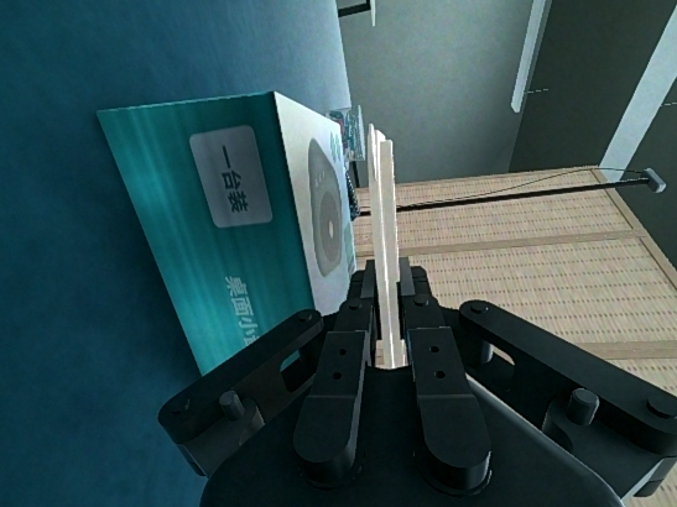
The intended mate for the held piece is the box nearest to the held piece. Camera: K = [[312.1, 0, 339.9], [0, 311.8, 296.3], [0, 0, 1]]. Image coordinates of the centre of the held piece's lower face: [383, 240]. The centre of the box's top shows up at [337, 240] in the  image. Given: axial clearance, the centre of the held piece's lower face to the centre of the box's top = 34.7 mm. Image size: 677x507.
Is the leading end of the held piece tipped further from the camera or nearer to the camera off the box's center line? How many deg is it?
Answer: 0°
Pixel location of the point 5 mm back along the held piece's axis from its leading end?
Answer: [391, 240]
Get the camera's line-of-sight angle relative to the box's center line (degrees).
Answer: 79°
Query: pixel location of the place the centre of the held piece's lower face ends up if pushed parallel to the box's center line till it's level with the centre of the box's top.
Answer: [334, 245]
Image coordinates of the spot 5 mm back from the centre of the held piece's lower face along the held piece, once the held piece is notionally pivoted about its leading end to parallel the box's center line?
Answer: [391, 240]
